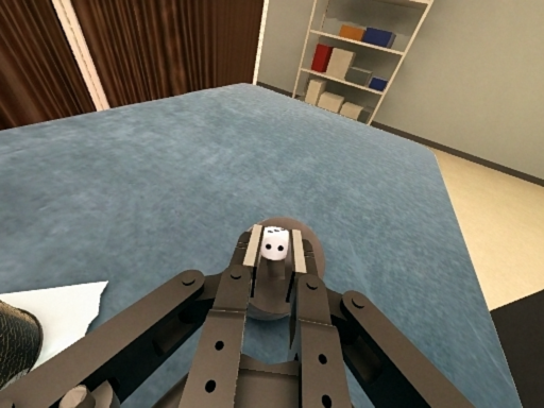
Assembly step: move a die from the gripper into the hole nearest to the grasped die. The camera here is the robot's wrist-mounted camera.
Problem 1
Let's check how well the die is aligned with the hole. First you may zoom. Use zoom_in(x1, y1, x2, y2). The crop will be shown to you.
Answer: zoom_in(190, 160, 330, 300)
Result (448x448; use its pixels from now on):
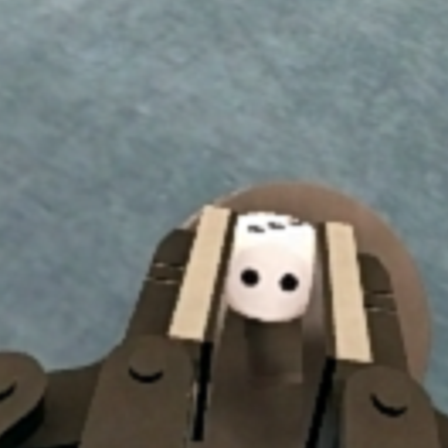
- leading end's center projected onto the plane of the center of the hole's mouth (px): [258, 249]
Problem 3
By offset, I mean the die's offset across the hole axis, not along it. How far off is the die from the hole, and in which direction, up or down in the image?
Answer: 19.4 mm up
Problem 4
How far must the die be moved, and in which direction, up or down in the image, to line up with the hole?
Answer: 19.4 mm down
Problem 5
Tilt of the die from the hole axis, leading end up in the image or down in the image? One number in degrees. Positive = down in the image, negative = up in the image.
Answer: -17
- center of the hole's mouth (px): [293, 333]
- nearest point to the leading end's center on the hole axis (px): [308, 343]
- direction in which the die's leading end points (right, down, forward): [0.04, -0.16, 0.99]
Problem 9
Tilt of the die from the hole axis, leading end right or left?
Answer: right
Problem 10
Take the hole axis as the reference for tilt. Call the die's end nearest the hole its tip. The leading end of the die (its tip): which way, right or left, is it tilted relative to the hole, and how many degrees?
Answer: Right, 14°
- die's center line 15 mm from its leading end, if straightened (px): [288, 254]
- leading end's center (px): [271, 251]
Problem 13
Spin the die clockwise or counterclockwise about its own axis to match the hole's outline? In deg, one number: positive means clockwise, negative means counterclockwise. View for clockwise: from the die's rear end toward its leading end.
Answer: -11
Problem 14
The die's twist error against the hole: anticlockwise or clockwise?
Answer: The twist error is clockwise.
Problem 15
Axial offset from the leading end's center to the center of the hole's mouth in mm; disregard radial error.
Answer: Unclear from this far: about 2 to 19 mm. A closer look would settle it.
